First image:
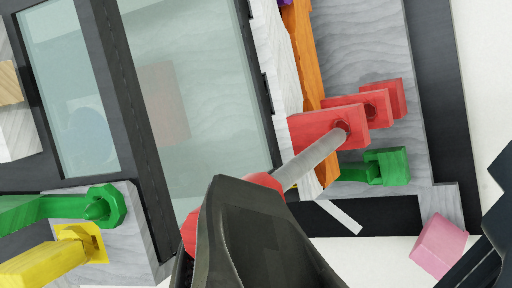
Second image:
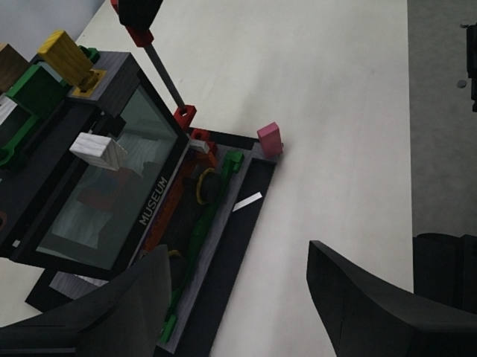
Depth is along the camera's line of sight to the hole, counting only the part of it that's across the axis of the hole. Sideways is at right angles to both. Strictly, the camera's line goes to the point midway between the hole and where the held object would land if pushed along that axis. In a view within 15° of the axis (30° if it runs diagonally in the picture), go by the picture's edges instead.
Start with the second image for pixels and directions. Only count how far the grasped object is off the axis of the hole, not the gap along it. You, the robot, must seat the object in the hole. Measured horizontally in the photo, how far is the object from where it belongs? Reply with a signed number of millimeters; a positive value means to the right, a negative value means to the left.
+2 mm

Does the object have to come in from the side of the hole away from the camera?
Yes

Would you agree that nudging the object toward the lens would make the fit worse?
No
